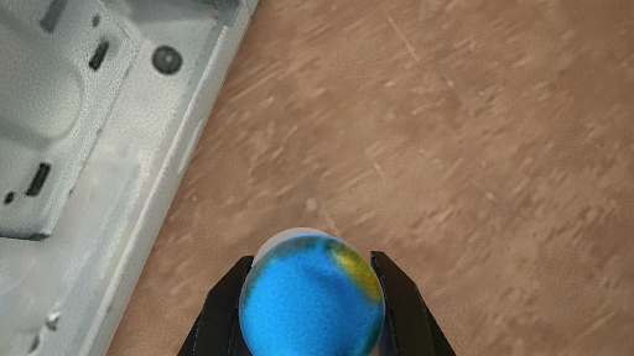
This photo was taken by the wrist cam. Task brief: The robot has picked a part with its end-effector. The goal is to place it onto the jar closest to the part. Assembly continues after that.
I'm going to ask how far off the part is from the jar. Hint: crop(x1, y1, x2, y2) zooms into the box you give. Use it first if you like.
crop(230, 146, 440, 356)
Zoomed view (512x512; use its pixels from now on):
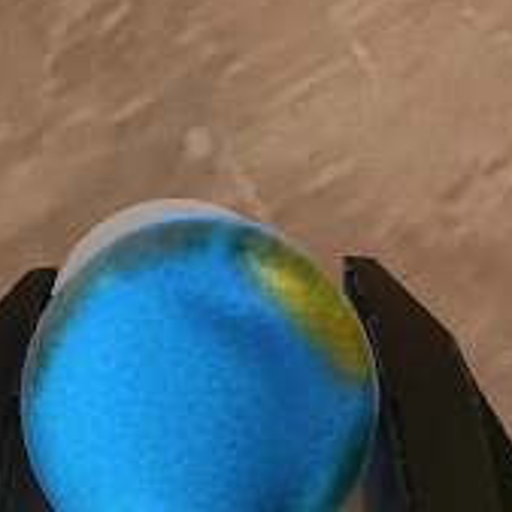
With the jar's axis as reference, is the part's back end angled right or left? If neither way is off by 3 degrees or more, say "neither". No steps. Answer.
neither
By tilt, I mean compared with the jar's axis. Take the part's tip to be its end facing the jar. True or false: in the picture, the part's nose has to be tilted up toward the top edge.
False
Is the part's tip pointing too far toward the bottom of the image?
No
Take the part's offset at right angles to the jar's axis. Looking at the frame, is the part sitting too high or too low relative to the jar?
Too low
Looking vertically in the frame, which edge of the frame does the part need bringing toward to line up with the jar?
The top edge
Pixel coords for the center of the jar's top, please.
(167, 328)
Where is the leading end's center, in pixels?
(202, 369)
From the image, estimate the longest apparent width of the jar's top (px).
250 px
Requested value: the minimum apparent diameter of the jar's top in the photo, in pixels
241 px
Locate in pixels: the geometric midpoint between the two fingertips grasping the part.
(201, 273)
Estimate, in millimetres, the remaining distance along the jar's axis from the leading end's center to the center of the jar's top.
Can't tell exactly when looking along the axis: probably 0 to 8 mm. A look from the side would settle it.
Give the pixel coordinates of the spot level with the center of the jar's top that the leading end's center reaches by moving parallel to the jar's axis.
(203, 367)
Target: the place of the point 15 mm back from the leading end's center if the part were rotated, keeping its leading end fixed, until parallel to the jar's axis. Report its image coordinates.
(198, 377)
